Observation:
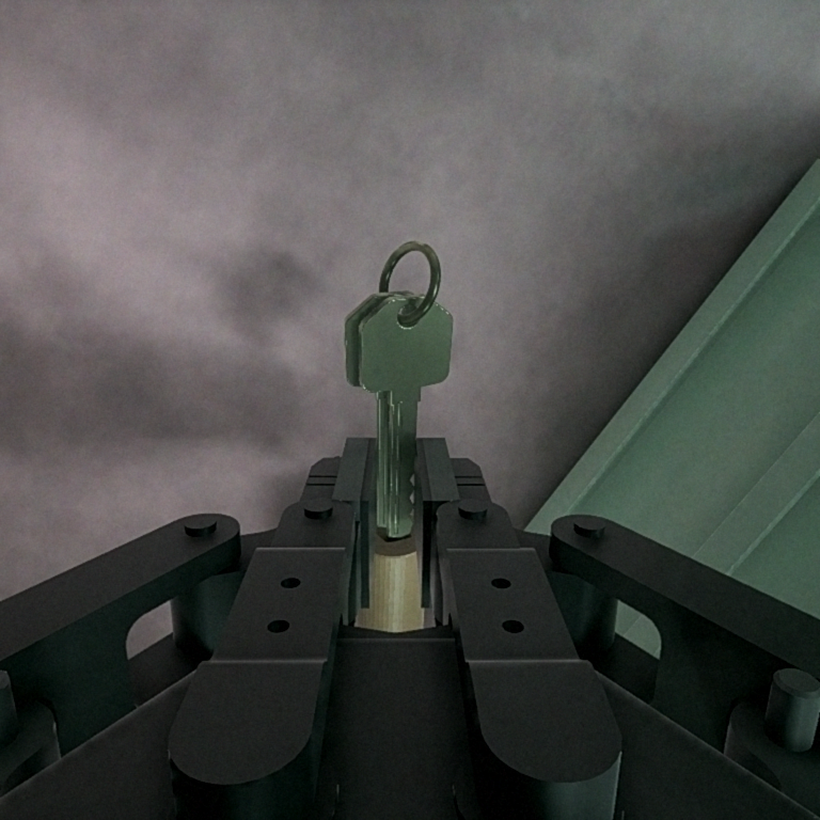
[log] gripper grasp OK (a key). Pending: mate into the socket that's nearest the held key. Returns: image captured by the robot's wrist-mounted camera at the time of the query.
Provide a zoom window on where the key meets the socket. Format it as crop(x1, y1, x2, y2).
crop(270, 410, 500, 640)
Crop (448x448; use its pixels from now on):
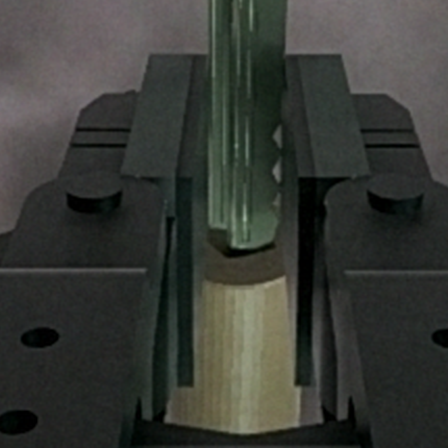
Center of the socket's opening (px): x=238, y=239
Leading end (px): x=240, y=236
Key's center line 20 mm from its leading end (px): x=243, y=100
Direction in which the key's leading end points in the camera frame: [-0.03, 0.88, 0.47]
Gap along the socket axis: 7 mm
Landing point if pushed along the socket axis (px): x=238, y=280

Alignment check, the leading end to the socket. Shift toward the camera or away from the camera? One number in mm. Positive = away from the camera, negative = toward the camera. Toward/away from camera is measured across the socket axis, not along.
8

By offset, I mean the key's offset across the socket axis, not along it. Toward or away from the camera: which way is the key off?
Toward the camera
